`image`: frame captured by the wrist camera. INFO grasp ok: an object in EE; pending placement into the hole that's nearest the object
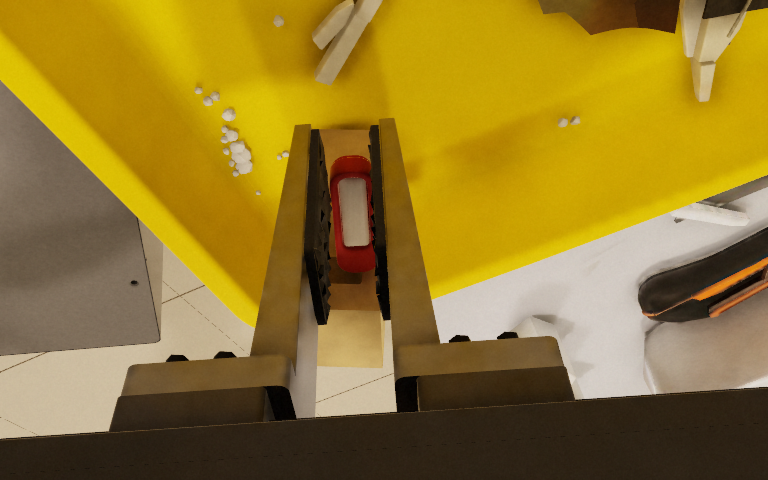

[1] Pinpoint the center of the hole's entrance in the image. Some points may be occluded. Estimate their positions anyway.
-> (337, 270)
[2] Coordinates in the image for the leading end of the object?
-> (358, 264)
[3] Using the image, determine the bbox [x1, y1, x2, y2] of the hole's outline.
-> [310, 256, 363, 284]
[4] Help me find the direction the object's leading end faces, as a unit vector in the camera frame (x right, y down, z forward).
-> [0.03, 0.70, 0.71]
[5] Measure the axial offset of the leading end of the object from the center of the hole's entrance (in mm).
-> 2 mm
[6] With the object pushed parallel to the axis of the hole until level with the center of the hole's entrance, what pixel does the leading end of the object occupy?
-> (359, 269)
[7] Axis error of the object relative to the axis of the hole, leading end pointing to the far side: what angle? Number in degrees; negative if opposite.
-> -3
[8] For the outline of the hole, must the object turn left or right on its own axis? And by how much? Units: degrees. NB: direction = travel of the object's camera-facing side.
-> left, 7°
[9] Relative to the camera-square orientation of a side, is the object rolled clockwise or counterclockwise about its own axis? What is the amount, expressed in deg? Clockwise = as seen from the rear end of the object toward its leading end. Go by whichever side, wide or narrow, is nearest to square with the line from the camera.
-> clockwise, 1°
